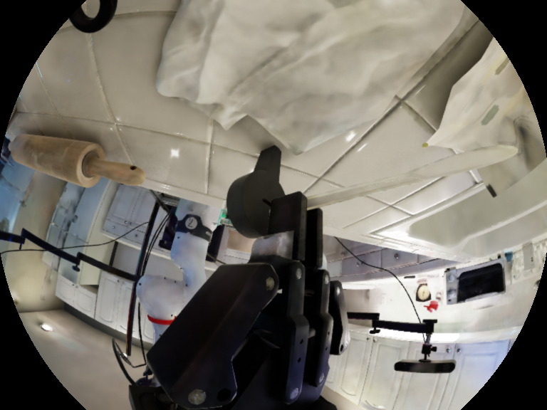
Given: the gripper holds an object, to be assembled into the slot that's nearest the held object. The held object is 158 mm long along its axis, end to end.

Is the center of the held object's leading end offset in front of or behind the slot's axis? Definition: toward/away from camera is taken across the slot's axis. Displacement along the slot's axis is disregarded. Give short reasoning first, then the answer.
Leading end at (270, 212), slot at (267, 202)
Gap along the axis ≈ 2.2 mm
Pushed straight in, it lands at (267, 213)
Its miss has a component of 2.5 px toward the viewer
Scale that way ≈ 0.94 px/mm
Offset = 2.5 / 0.94 = 2.7 mm
=> in front
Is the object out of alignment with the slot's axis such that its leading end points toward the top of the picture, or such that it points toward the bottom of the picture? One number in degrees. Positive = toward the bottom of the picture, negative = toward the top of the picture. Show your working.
Leading end at (270, 212)
50 mm back along its center line: (340, 196)
If it were straight, that would be at (340, 198)
The difference has a component of 2.4 px toward the top of the picture
At about 1.86 px/mm, that's 2.4 / 1.86 = 1.3 mm
Its back end leans asin(1.3 / 50) = 1° that way, so its leading end points toward the bottom of the picture
=> 1
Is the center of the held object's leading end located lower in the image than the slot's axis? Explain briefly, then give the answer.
Leading end at (270, 212), slot at (267, 202)
Gap along the axis ≈ 2.2 mm
Pushed straight in, it lands at (267, 213)
Its miss has a component of 10.1 px toward the bottom of the picture
Scale that way ≈ 1.45 px/mm
Offset = 10.1 / 1.45 = 7.0 mm
=> yes
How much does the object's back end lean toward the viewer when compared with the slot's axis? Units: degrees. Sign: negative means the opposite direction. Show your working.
If it were straight, the object would be seen about 50° from end-on
It's seen about 50° from end-on
Its back end leans 50 - 50 = 0°
=> 0
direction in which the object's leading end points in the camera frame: [-0.76, 0.20, 0.62]
